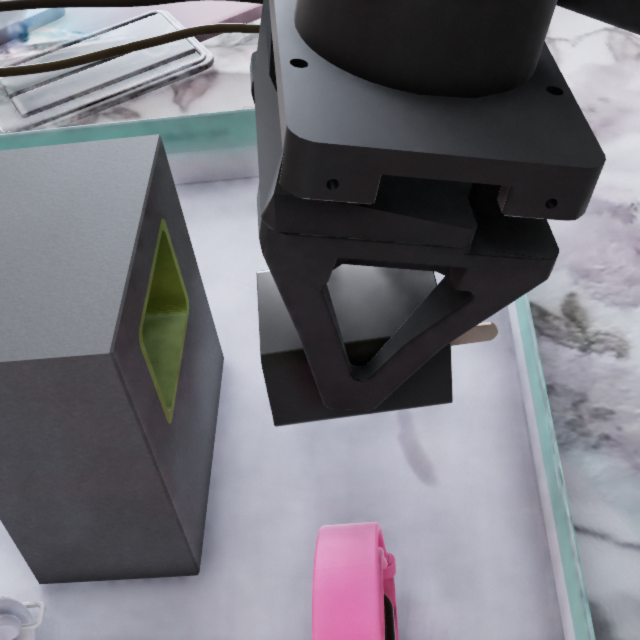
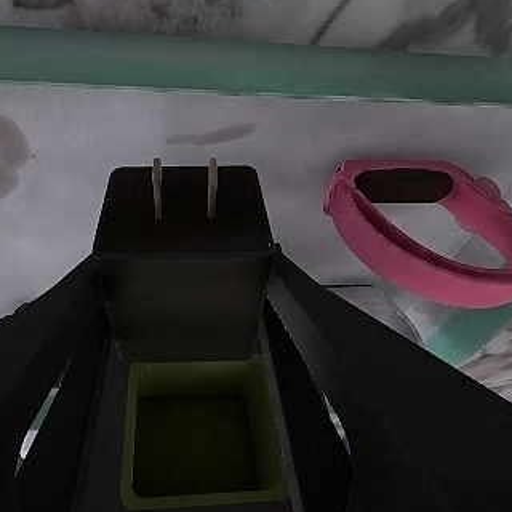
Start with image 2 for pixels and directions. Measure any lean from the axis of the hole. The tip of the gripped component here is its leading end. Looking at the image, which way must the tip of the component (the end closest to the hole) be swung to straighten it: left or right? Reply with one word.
left

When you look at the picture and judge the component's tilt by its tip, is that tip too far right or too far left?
The tip is too far right.

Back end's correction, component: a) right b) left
a

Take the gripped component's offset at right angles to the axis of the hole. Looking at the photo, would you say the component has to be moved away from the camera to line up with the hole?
No

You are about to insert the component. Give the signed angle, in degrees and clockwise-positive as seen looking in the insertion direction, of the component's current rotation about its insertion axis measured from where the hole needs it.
+2°

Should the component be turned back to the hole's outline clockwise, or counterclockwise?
counterclockwise

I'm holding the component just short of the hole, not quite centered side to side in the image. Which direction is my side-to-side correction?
Rightward.
